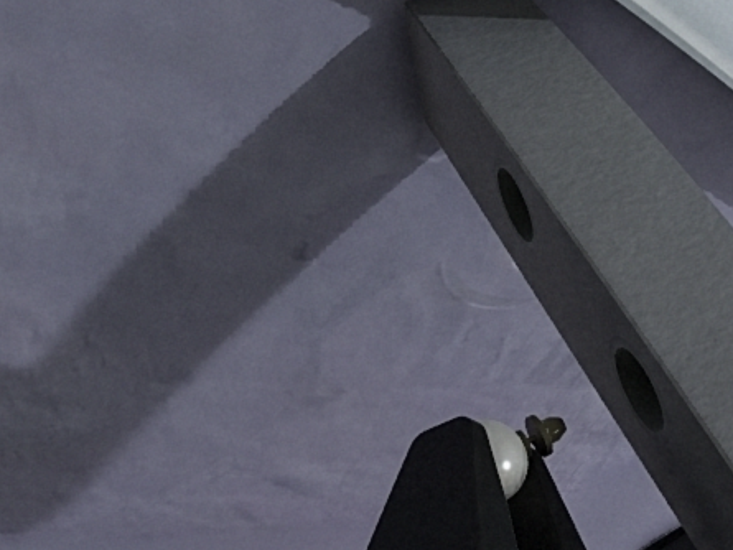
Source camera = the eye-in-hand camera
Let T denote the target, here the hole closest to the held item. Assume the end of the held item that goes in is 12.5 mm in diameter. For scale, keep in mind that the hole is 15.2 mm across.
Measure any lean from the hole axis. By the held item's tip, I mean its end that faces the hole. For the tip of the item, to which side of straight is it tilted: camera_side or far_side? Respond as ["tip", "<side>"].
["tip", "far_side"]
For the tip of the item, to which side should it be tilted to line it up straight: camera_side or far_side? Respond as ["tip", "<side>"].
["tip", "camera_side"]
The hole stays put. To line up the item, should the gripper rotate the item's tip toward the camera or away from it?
Rotate the tip 8° toward the camera.
